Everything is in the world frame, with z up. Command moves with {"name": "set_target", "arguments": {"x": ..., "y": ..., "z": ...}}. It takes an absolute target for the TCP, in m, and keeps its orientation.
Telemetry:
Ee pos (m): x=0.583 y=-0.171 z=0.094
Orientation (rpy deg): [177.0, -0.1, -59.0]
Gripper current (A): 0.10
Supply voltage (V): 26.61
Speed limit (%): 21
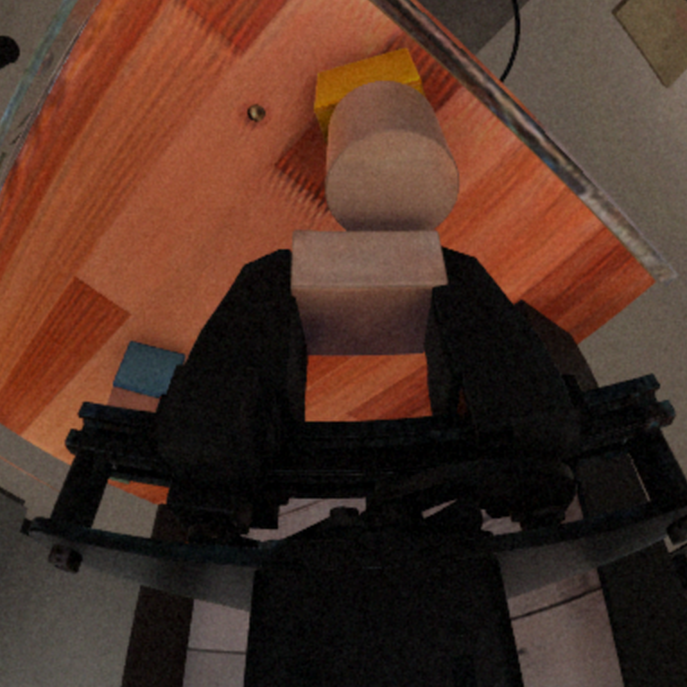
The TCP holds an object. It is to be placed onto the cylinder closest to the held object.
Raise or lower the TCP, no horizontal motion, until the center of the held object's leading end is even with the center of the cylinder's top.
{"name": "set_target", "arguments": {"x": 0.583, "y": -0.171, "z": 0.090}}
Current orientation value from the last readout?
[177.0, -0.1, -59.0]
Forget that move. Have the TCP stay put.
{"name": "set_target", "arguments": {"x": 0.583, "y": -0.171, "z": 0.094}}
